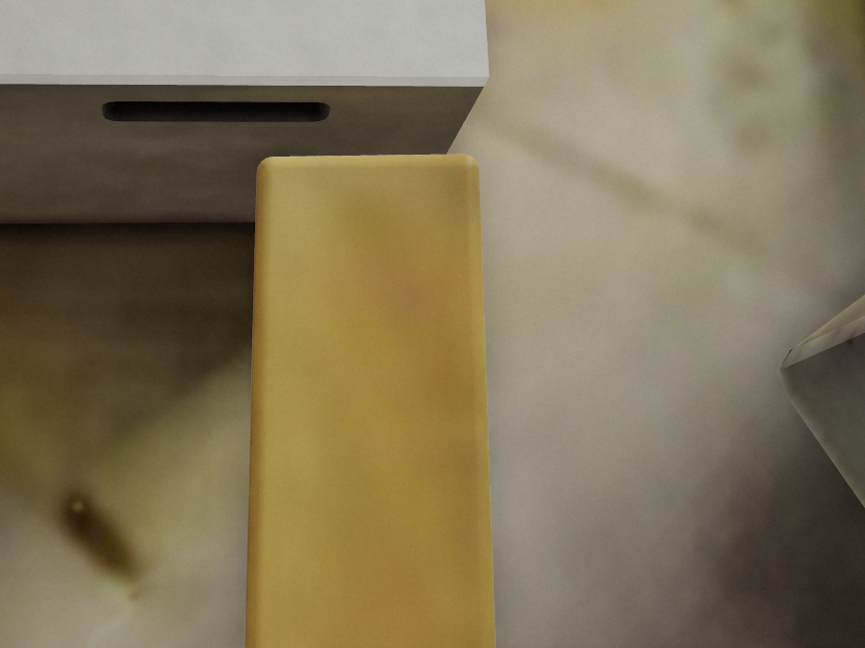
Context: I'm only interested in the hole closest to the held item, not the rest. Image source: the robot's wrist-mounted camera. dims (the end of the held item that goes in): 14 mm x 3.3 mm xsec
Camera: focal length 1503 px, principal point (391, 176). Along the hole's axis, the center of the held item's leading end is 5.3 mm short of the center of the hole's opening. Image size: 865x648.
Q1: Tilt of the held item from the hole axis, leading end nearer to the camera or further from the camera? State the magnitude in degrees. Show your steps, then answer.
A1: If it were straight, the held item would be seen about 73° from end-on
It's seen about 76° from end-on
Its back end leans 76 - 73 = 3° further from the camera, so its leading end points nearer to the camera
So: 3° nearer
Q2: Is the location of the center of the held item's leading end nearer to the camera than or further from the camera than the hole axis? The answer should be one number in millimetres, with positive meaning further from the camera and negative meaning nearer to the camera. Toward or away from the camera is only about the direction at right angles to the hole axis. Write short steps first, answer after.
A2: Leading end at (367, 155), hole at (216, 111)
Gap along the axis ≈ 5.3 mm
Pushed straight in, it lands at (364, 73)
Its miss has a component of 35.5 px nearer to the camera
Scale that way ≈ 5.14 px/mm
Offset = 35.5 / 5.14 = 6.9 mm
So: -6.9
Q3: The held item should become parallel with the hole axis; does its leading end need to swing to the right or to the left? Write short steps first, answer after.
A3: Leading end at (367, 155)
20 mm back along its center line: (369, 492)
If it were straight, that would be at (380, 491)
The difference has a component of 9.4 px to the left
At about 17.4 px/mm, that's 9.4 / 17.4 = 0.5 mm
Its back end leans asin(0.5 / 20) = 1° that way, so its leading end points to the right
So: left
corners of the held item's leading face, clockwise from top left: (256, 147), (481, 150), (474, 162), (257, 160)
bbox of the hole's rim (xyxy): [100, 101, 332, 121]
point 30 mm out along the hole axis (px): (220, 585)
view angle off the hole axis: 72°
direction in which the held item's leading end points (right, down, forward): [-0.01, -0.98, 0.22]
